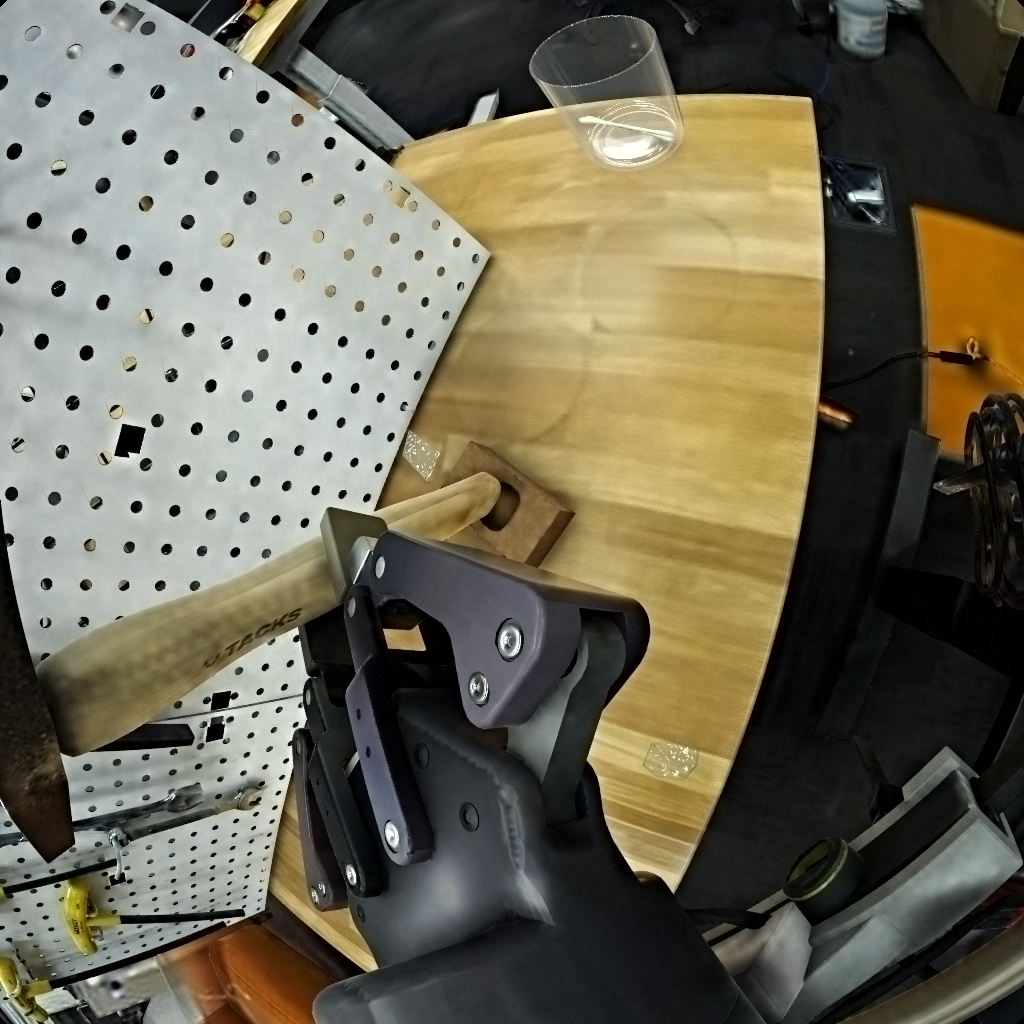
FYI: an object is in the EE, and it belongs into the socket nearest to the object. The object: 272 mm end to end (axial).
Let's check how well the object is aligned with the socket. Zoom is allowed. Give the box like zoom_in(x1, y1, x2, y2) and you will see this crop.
zoom_in(300, 370, 520, 590)
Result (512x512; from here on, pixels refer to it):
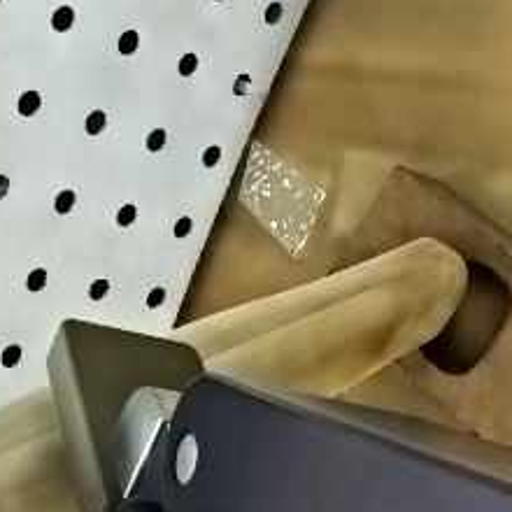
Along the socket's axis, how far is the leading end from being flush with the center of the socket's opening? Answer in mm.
12 mm
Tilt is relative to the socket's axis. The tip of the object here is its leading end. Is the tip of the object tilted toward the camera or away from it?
away
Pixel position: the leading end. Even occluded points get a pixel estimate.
(424, 289)
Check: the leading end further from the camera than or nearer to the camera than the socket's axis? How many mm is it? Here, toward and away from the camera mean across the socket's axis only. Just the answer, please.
6 mm further
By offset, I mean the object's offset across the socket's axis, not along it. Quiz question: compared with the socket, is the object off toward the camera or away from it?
Away from it
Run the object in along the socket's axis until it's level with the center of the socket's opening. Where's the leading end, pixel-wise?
(448, 294)
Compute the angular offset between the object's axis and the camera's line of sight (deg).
22
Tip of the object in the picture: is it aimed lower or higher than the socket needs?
higher
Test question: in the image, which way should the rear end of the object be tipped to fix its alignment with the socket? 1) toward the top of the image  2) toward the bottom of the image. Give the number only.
1
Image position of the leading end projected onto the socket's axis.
(439, 314)
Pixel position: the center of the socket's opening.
(463, 318)
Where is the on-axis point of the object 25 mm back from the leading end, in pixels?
(389, 306)
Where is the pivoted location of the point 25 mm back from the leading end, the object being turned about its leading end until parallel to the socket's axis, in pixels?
(370, 279)
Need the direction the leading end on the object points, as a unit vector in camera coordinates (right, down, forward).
[0.28, -0.19, 0.94]
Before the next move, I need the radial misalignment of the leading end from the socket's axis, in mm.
8
